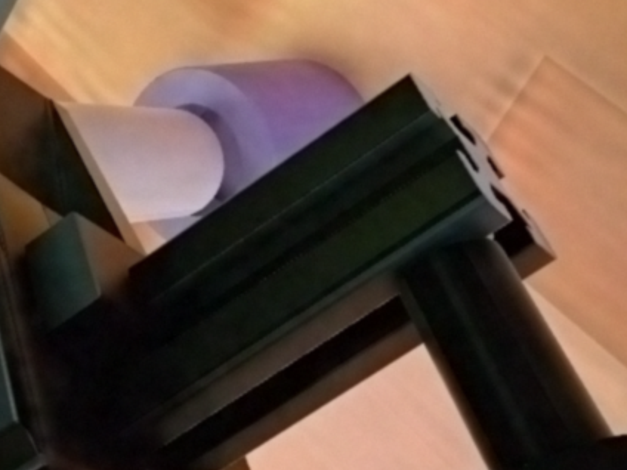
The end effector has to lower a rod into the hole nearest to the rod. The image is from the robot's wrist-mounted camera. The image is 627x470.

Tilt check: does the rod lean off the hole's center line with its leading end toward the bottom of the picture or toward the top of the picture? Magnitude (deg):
Down, 3°
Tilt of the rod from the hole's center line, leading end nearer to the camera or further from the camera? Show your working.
Leading end at [174, 162]
20 mm back along its center line: [118, 163]
If it were straight, that would be at [88, 176]
The difference has a component of 29.0 px nearer to the camera
At about 5.88 px/mm, that's 29.0 / 5.88 = 4.9 mm
Its back end leans asin(4.9 / 20) = 14° that way, so its leading end points further from the camera
Final answer: Further
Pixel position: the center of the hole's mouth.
[193, 159]
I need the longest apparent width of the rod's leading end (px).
108 px
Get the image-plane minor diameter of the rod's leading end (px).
97 px
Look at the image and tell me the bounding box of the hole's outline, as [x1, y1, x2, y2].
[149, 103, 241, 216]
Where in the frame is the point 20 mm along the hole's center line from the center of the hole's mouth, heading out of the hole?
[110, 173]
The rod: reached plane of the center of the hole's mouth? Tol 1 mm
No
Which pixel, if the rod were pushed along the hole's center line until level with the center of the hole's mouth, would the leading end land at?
[195, 159]
